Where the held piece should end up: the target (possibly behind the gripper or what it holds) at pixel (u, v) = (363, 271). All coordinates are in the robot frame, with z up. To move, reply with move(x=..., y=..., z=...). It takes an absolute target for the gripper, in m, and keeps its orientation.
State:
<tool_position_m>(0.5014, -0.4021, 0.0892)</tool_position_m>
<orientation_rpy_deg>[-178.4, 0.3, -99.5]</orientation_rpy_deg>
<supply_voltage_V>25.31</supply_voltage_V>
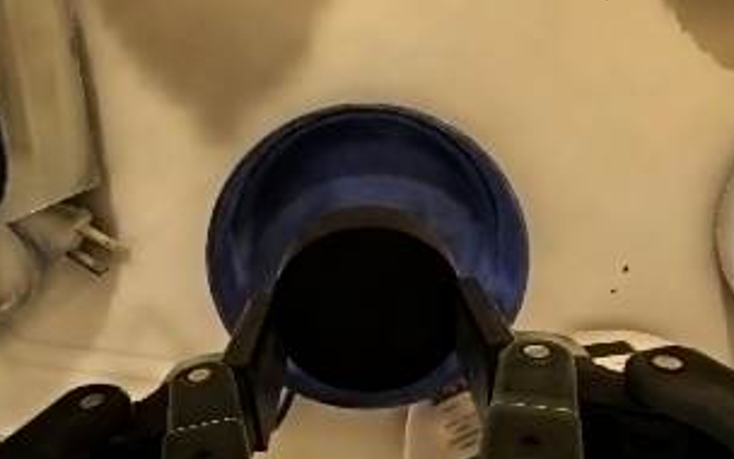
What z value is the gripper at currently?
0.0892
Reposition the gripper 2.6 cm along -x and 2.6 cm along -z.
move(x=0.4754, y=-0.4021, z=0.0632)
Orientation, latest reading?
[-178.4, 0.3, -99.5]
